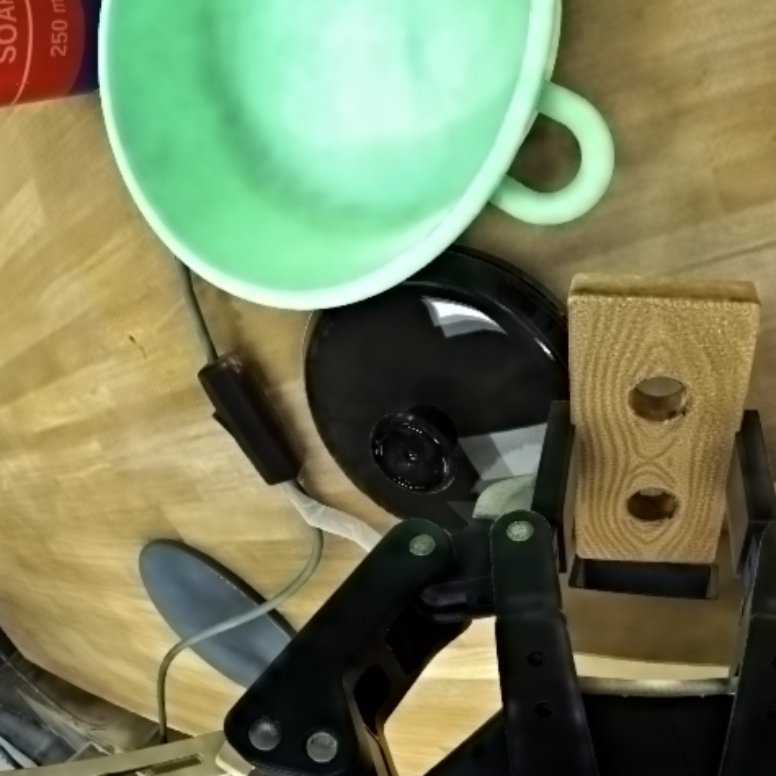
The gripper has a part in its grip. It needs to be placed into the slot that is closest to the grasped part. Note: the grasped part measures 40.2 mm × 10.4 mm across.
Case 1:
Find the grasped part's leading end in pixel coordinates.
(645, 549)
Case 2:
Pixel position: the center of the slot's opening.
(645, 576)
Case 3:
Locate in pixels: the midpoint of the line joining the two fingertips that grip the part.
(653, 431)
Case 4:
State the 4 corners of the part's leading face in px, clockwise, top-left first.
(579, 532), (711, 537), (714, 563), (577, 559)
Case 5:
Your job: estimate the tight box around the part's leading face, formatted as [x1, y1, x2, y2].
[577, 532, 714, 563]
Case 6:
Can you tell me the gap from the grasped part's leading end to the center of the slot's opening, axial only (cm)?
3.04 cm
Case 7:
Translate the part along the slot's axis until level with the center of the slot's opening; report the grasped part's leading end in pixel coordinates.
(641, 613)
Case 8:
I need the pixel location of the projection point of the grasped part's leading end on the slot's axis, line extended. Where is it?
(649, 512)
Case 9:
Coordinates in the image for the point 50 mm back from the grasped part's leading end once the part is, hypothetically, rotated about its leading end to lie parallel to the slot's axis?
(654, 407)
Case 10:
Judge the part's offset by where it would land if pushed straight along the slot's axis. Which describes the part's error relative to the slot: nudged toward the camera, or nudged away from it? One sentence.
It's nudged toward the camera.
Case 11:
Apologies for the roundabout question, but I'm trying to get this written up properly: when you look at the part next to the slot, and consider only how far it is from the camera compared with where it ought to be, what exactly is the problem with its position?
It's too close to the camera
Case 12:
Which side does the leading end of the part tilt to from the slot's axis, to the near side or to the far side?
Far side
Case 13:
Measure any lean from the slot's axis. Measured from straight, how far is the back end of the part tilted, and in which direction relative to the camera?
9.8°, toward the camera
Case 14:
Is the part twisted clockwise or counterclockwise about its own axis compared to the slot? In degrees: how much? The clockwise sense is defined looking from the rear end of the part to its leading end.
Counterclockwise, 4.7 degrees
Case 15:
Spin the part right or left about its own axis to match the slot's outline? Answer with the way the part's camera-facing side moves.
Left
